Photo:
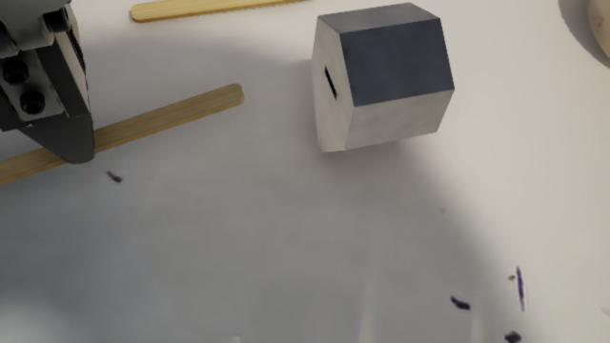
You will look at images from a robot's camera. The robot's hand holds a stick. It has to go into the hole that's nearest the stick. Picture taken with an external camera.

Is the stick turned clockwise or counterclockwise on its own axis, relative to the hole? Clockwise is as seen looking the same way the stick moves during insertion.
Counterclockwise
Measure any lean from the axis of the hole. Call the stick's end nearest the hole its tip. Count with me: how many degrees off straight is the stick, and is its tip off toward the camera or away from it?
11 degrees, toward the camera.
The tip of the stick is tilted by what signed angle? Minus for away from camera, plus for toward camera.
+11°
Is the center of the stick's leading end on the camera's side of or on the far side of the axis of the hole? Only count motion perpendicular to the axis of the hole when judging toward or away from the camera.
Far side
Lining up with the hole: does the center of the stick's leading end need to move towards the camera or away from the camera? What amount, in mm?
3.7 mm towards
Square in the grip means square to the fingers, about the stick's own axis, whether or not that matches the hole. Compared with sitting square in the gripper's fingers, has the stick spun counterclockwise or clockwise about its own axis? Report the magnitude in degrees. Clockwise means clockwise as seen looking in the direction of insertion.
15 degrees counterclockwise
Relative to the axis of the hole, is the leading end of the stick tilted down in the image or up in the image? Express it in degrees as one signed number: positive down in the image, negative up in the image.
-9
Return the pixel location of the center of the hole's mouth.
x=330, y=82
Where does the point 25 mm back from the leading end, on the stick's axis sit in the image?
x=160, y=119
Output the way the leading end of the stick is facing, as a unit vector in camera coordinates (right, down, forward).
[0.95, -0.32, 0.01]
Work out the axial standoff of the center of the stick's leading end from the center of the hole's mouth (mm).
25.1
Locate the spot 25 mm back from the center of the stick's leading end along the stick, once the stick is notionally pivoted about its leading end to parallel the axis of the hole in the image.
x=155, y=106
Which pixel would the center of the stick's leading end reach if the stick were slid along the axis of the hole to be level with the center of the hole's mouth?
x=326, y=77
